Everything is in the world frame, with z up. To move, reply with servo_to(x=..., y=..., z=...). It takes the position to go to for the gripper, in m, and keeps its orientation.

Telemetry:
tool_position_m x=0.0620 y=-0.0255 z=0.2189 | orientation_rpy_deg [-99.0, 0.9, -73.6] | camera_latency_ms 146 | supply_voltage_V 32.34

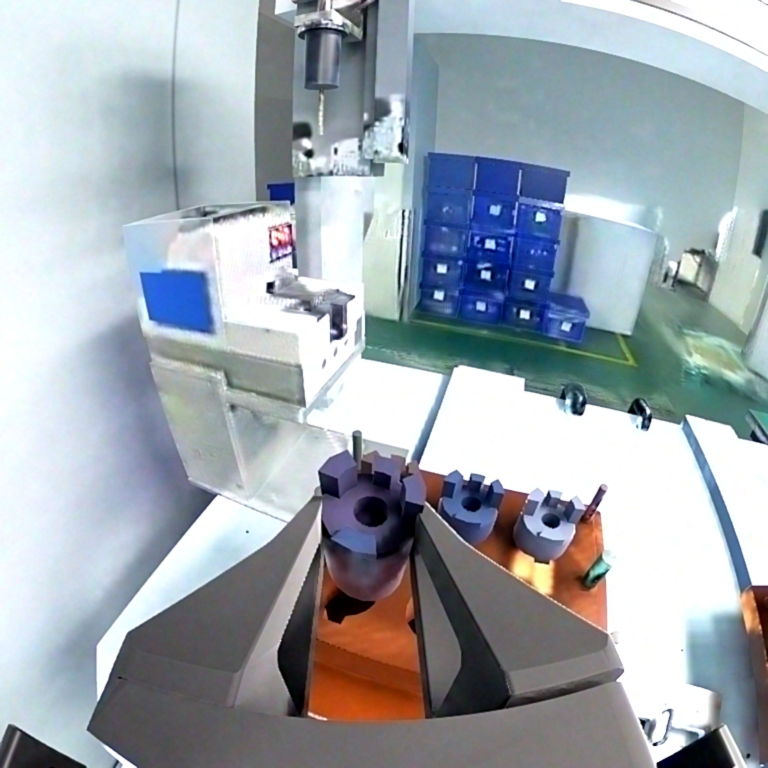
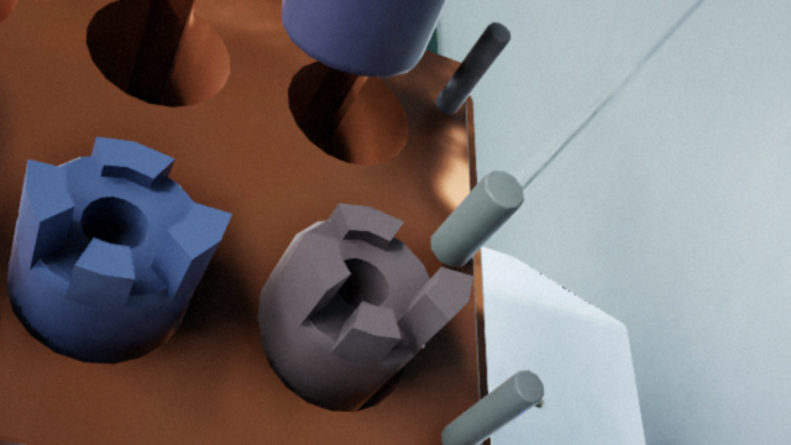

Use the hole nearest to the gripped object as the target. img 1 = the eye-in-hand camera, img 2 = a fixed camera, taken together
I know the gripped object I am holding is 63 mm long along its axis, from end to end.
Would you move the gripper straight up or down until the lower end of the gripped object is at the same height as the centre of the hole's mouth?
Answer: servo_to(x=0.0620, y=-0.0255, z=0.1980)
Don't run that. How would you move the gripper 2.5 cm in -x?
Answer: servo_to(x=0.0370, y=-0.0255, z=0.2189)
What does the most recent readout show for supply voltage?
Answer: 32.34 V
